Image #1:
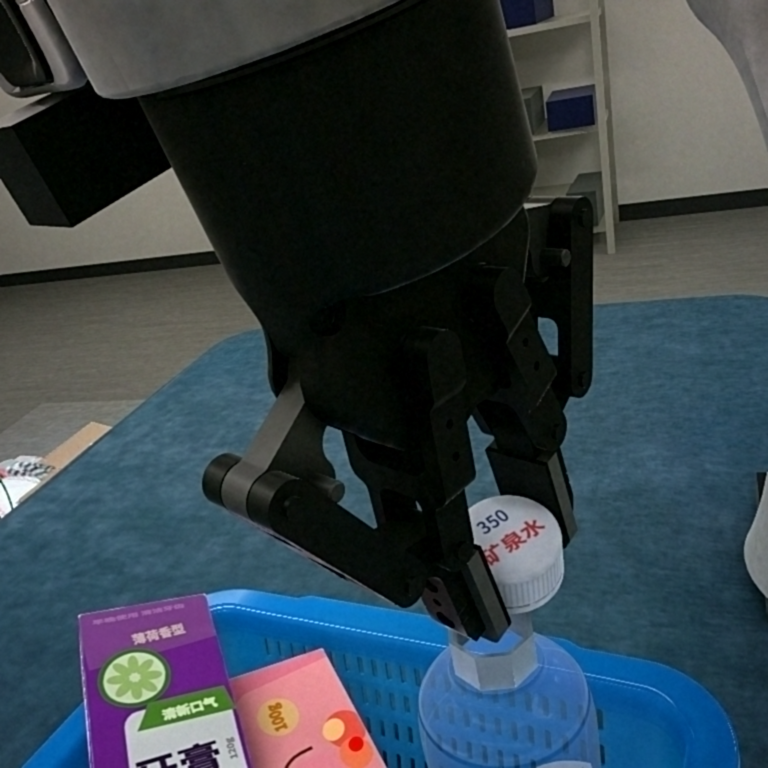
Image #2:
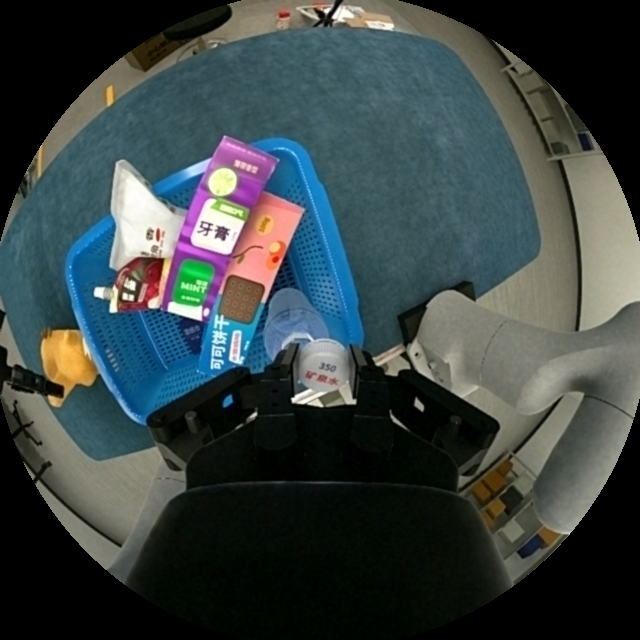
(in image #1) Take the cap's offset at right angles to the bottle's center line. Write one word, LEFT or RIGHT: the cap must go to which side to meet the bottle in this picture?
LEFT
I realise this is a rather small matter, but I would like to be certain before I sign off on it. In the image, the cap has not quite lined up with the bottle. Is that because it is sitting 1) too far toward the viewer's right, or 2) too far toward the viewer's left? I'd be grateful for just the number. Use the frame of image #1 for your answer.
1
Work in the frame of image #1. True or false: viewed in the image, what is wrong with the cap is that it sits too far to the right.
True
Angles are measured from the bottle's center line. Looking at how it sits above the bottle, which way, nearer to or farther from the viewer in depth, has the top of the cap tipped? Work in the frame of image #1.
Toward the viewer
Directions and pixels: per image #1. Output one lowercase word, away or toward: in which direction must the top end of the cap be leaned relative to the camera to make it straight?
away
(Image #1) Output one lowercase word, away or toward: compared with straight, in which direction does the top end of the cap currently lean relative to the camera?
toward
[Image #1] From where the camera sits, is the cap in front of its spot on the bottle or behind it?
behind
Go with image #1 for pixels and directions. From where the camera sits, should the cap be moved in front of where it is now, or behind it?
in front
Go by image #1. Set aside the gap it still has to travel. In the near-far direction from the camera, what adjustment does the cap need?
Move it nearer the camera.
